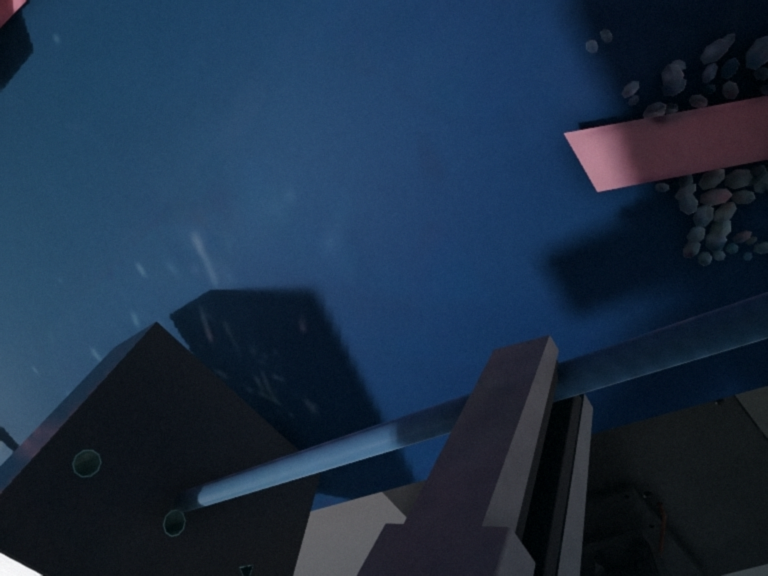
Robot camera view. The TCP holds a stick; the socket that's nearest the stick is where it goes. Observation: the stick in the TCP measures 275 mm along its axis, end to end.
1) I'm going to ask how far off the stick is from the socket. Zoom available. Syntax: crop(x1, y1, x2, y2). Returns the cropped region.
crop(150, 460, 250, 560)
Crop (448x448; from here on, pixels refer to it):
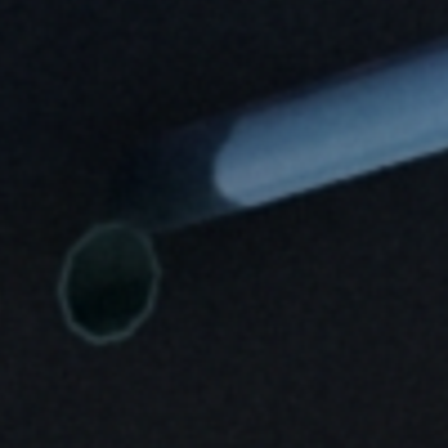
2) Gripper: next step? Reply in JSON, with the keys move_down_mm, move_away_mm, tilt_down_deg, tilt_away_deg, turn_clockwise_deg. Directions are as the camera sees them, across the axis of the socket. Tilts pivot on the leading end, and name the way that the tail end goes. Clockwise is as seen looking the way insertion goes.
{"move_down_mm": 5.8, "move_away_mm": -2.4, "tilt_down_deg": -1, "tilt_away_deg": 5, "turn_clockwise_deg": 0}
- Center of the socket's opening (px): (110, 281)
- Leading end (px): (149, 187)
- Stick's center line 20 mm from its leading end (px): (300, 139)
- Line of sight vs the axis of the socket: 34.8 deg
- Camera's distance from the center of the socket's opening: 18.8 cm
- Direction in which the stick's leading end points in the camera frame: [-0.78, 0.41, 0.47]
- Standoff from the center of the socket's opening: 3 mm
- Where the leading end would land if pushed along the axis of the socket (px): (128, 194)
